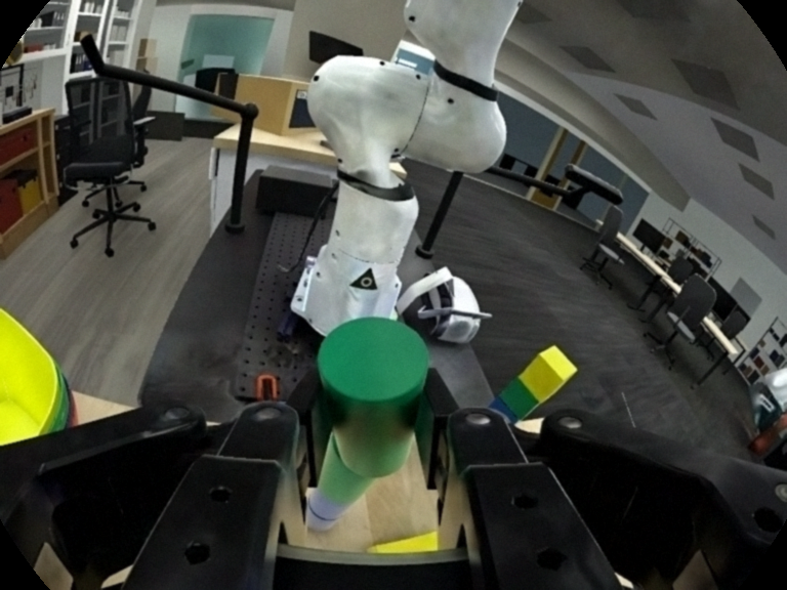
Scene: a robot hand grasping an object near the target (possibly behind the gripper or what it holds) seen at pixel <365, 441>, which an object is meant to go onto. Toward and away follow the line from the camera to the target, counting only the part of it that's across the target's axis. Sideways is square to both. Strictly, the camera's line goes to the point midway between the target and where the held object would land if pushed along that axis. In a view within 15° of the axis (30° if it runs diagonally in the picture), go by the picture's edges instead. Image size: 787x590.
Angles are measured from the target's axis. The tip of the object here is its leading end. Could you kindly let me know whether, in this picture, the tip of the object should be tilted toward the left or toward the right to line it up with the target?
The tip should be tilted toward the left.
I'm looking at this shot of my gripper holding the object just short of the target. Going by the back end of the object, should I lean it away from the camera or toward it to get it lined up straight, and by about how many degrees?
Away from the camera, 9°
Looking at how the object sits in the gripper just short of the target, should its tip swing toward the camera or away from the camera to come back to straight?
Its tip should swing 9° toward the camera.
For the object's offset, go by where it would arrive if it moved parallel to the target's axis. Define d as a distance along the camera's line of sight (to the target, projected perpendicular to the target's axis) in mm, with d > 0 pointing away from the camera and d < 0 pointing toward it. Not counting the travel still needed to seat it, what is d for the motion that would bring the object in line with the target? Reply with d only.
3.2
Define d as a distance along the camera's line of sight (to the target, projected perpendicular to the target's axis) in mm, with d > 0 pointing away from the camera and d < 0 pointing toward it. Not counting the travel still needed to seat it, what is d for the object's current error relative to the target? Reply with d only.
-3.2
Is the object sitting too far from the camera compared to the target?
No
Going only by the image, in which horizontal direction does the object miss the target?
Rightward
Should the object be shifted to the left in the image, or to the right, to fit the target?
It should be shifted to the left.
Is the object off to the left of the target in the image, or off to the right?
It's off to the right.
